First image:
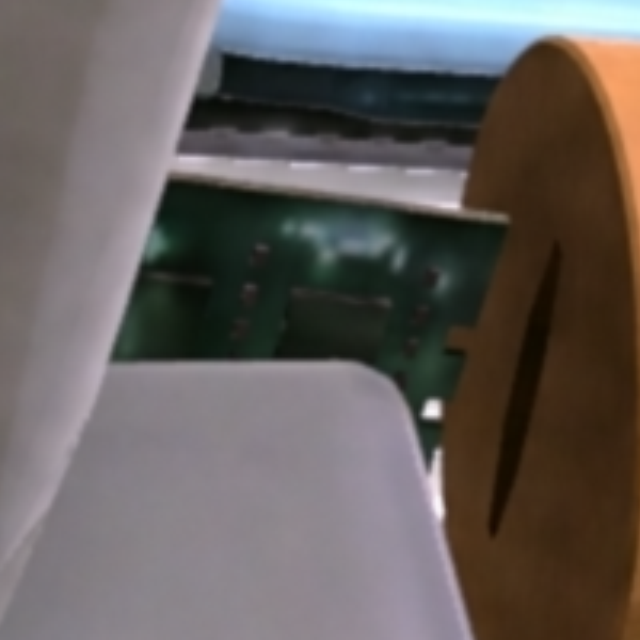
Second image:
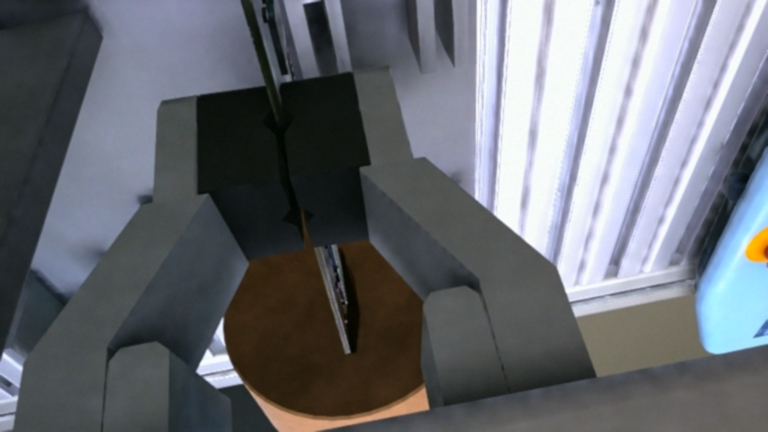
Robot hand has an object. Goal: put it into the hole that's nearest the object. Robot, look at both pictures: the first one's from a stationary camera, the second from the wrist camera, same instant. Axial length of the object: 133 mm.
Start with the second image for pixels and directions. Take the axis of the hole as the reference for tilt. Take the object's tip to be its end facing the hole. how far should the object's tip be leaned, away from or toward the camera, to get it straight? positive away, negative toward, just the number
-5°
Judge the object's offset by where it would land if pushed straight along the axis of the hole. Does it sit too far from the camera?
No.
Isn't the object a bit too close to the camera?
Yes
